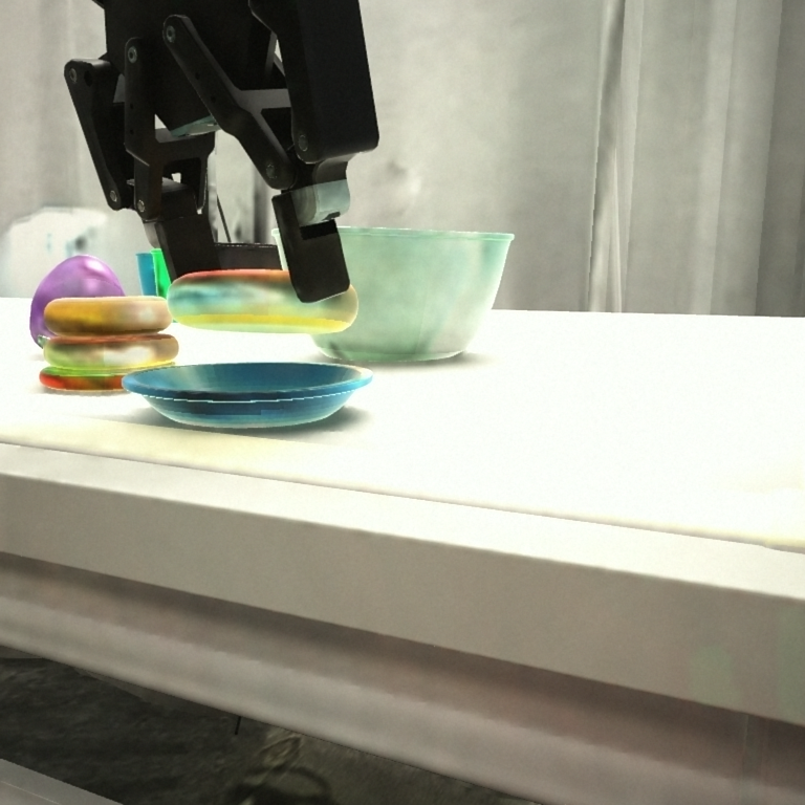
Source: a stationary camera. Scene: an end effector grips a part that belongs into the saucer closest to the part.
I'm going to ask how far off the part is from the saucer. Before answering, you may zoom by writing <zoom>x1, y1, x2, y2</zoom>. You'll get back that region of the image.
<zoom>10, 130, 410, 530</zoom>
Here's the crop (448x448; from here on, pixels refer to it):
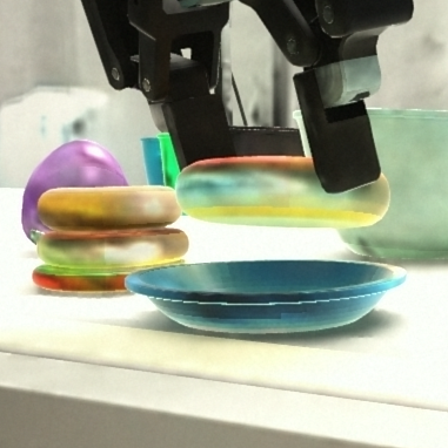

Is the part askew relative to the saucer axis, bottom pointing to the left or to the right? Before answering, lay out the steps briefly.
Bottom at (282, 223)
10 mm back along its center line: (283, 194)
If it were straight, that would be at (281, 194)
The difference has a component of 1.5 px to the right
At about 2.94 px/mm, that's 1.5 / 2.94 = 0.5 mm
Its top leans asin(0.5 / 10) = 3° that way, so its bottom points to the left
Answer: left

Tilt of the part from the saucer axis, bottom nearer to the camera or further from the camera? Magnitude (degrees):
8 deg nearer

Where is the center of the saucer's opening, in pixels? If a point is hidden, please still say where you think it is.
(267, 274)

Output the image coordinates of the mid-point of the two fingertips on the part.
(283, 211)

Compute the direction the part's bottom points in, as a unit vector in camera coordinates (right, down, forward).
[-0.03, 1.00, 0.02]

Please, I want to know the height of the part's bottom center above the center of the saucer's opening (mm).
18.9

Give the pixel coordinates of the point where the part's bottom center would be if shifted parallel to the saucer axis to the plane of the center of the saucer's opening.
(283, 277)
